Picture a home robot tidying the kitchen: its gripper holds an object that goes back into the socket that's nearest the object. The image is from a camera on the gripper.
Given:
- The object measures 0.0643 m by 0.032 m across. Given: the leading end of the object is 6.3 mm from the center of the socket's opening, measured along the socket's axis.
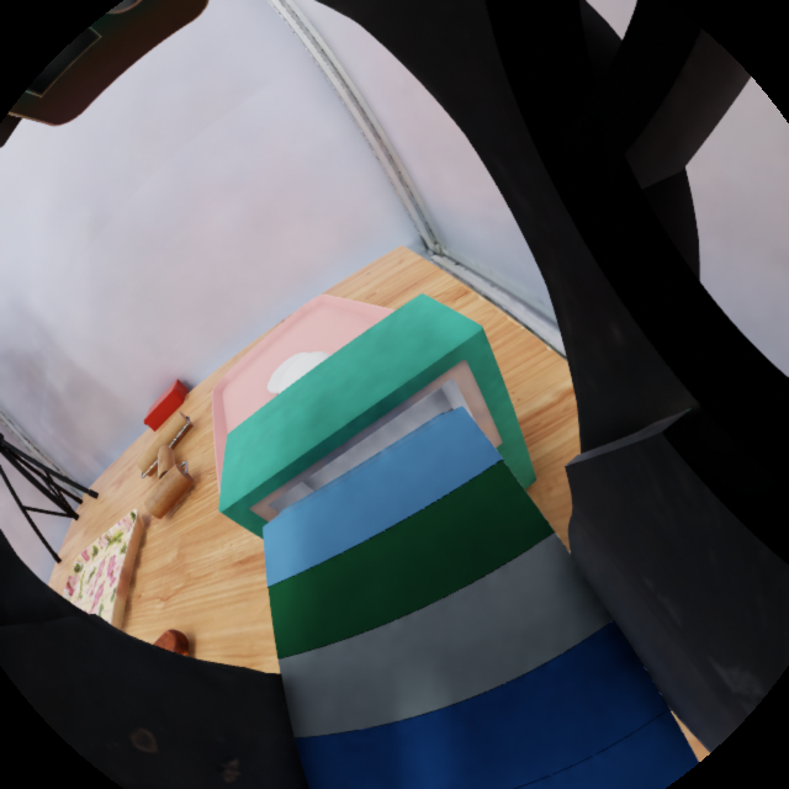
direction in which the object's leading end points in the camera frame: [-0.30, -0.54, 0.79]
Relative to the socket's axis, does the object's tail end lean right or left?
left
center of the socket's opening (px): (385, 477)
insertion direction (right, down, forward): [-0.33, -0.47, 0.82]
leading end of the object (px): (379, 488)
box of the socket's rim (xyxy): [267, 377, 488, 548]
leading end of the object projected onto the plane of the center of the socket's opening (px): (373, 474)
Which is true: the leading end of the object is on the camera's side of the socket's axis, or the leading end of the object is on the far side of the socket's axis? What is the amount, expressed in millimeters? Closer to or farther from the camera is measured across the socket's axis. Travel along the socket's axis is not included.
camera's side, 4 mm
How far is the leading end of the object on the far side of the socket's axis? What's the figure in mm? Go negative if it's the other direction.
-4
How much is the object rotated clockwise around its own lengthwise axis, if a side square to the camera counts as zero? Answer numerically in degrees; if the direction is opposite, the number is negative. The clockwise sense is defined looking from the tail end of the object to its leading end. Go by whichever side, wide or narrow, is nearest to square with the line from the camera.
-18
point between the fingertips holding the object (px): (445, 641)
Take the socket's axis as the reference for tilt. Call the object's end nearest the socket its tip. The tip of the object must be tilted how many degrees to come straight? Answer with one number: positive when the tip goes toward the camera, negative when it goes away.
-4°
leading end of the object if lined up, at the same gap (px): (391, 490)
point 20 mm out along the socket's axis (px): (407, 524)
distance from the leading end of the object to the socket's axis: 5 mm
